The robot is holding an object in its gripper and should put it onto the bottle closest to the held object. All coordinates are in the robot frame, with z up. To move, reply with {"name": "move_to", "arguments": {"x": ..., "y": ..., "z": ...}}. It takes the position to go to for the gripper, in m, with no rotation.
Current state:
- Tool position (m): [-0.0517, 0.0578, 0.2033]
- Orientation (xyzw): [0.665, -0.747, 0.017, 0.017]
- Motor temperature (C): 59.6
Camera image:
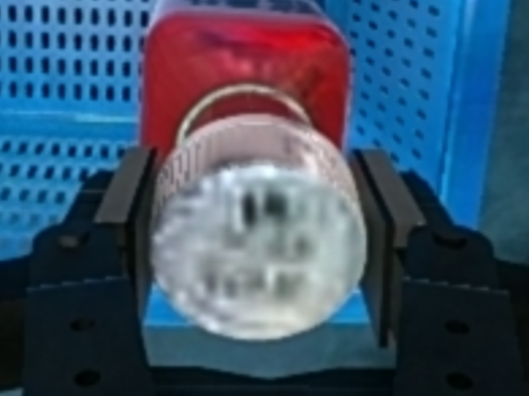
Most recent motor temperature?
59.6 C
